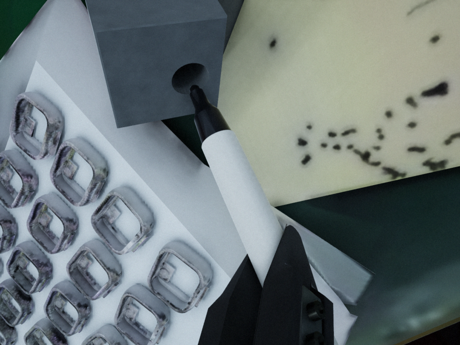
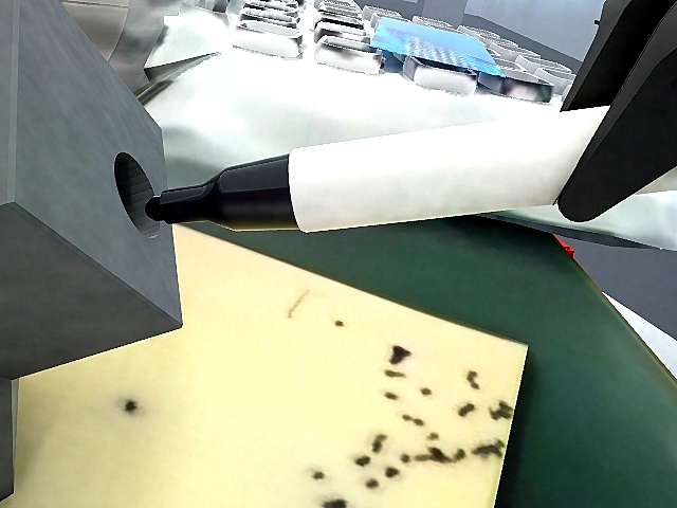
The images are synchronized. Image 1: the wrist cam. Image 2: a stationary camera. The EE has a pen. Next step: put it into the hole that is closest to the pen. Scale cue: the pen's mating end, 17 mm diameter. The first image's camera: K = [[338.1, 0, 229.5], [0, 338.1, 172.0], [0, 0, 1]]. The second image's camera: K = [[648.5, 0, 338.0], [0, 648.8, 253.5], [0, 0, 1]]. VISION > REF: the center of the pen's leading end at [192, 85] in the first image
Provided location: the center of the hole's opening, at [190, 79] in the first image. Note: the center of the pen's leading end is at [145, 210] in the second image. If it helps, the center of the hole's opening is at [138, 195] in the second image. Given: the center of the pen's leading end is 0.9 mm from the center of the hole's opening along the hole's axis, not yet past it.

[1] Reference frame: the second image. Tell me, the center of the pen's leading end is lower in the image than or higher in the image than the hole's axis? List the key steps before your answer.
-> Leading end at [145, 210], hole at [138, 195]
Gap along the axis ≈ 0.9 mm
Pushed straight in, it lands at [141, 211]
Its miss has a component of 16.3 px toward the bottom of the picture
Scale that way ≈ 4.83 px/mm
Offset = 16.3 / 4.83 = 3.4 mm
Answer: Lower

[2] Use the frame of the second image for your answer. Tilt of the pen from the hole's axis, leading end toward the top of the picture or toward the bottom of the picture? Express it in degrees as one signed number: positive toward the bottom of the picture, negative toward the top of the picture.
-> -10

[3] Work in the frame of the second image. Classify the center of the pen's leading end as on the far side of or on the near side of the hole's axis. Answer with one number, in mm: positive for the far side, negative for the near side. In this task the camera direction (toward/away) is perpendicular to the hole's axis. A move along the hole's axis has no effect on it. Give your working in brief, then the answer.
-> The second image: leading end at [145, 210], hole at [138, 195]
The first image: leading end at [192, 85], hole at [190, 79]
Let g be the gap along the axis, d the offset away from the second image's camera, and s the offset downward in the second image
s ≈ 3.4 mm
In the second image it looks 0.4 mm out along the axis: 0.93 g + 0.36 d = 0.4
In the first image it looks -0.3 mm across the axis (right is positive): 0.95 d + 0.31 s = -0.3
Solving: g = 1.0 mm, d = -1.4 mm
Answer: -1.4

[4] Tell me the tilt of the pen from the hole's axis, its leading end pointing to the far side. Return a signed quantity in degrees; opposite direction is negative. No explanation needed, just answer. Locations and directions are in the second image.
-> +3

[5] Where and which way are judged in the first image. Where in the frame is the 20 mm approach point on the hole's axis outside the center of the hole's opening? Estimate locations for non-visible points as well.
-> [203, 107]

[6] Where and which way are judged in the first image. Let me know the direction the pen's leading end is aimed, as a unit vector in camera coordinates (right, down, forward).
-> [-0.39, -0.86, 0.33]

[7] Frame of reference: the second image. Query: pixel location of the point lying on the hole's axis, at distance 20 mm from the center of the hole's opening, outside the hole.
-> [226, 165]

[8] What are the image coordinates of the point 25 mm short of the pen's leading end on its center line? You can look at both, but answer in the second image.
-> [261, 195]

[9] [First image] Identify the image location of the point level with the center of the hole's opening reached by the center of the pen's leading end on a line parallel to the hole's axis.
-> [192, 84]
